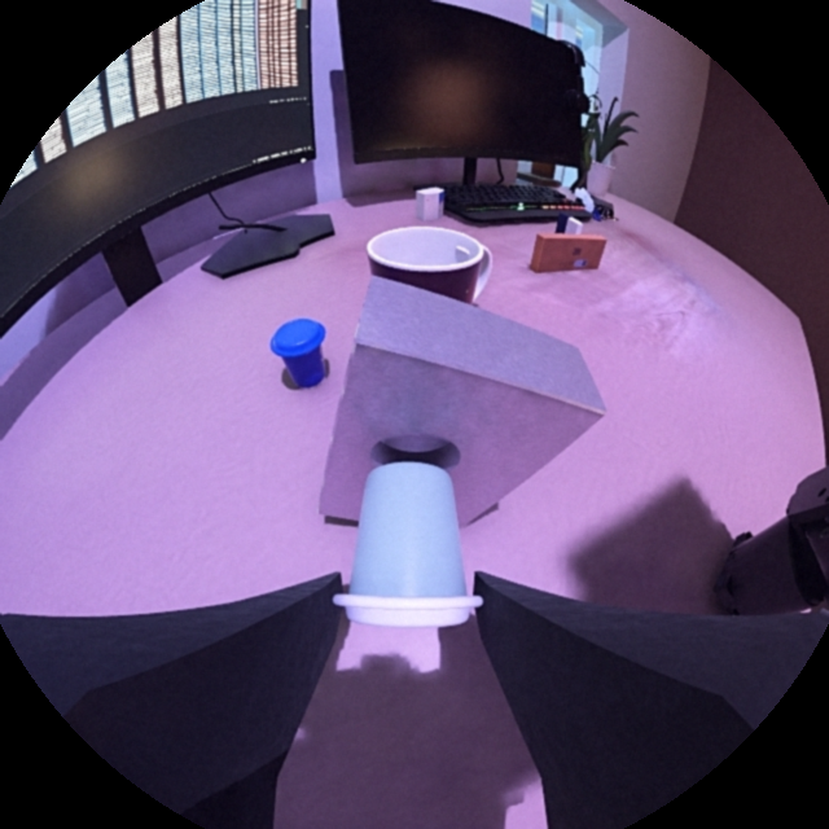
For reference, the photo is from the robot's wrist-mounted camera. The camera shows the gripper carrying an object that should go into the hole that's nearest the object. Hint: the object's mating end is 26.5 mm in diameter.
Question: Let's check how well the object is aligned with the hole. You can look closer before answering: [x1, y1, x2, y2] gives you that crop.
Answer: [250, 320, 570, 640]
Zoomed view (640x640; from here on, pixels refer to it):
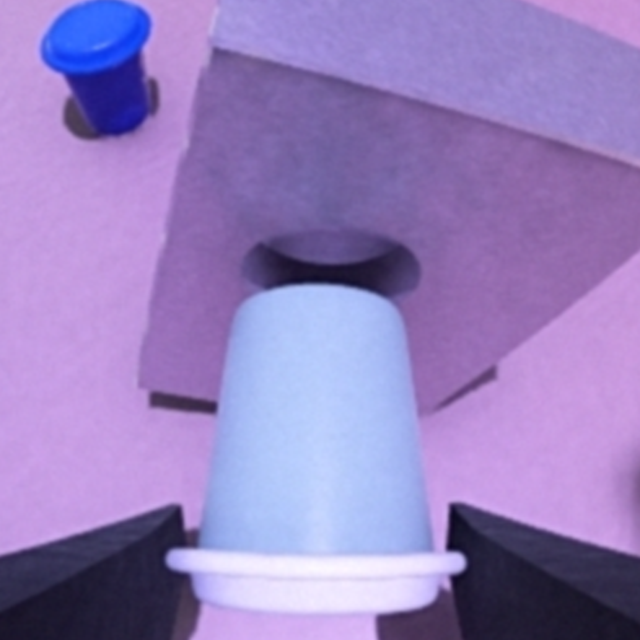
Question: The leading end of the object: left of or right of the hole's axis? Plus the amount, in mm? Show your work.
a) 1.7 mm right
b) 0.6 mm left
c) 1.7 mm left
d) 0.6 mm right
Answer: Leading end at [318, 314], hole at [330, 277]
Gap along the axis ≈ 6.3 mm
Pushed straight in, it lands at [319, 278]
Its miss has a component of 11.3 px left
Scale that way ≈ 6.6 px/mm
Offset = 11.3 / 6.6 = 1.7 mm
So: c
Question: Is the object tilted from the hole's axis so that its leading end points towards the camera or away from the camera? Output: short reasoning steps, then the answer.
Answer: If it were straight, the object would be seen about 63° from end-on
It's seen about 68° from end-on
Its rear end leans 68 - 63 = 5° away from the camera, so its leading end points towards the camera
So: towards
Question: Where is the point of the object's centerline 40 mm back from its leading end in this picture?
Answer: [315, 594]
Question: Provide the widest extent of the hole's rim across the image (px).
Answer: 180 px
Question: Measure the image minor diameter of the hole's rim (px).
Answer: 92 px
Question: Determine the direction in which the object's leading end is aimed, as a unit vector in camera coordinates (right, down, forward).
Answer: [0.00, -0.84, 0.55]
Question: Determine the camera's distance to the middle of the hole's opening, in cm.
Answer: 9.7 cm
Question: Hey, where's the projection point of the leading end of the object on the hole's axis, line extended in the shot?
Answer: [330, 314]
